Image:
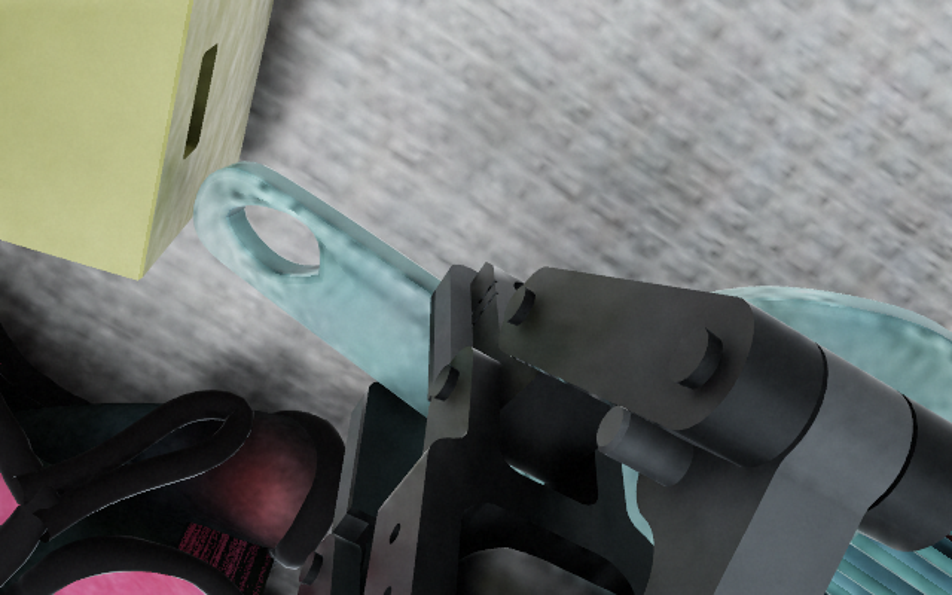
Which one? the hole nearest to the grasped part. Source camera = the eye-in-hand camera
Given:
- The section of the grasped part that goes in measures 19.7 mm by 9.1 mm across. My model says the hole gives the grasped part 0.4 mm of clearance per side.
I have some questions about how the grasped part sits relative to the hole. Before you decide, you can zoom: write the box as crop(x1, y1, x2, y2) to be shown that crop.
crop(20, 0, 490, 470)
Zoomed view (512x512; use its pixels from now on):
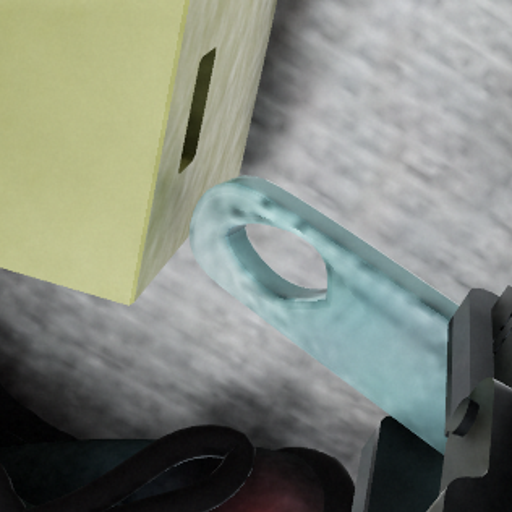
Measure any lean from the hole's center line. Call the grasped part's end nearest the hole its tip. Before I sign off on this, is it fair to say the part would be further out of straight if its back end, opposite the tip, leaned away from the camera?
No
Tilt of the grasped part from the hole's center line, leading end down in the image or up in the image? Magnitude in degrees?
up, 18 deg
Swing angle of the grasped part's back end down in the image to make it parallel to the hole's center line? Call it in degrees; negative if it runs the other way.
-18
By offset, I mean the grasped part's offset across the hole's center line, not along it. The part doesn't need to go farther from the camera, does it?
No, it doesn't.
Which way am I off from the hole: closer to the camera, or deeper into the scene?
Deeper into the scene.
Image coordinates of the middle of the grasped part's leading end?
(205, 201)
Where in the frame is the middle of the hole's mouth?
(197, 110)
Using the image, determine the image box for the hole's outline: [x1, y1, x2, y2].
[177, 45, 217, 176]
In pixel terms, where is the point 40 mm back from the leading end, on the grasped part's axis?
(396, 337)
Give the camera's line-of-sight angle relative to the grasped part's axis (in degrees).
74 deg
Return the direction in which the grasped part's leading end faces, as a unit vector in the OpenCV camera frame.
[-0.81, -0.58, 0.02]
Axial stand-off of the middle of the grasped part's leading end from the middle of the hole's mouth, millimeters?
4.8 mm
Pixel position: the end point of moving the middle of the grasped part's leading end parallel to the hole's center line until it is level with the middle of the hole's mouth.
(177, 192)
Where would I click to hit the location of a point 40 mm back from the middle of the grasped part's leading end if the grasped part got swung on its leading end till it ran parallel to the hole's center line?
(430, 270)
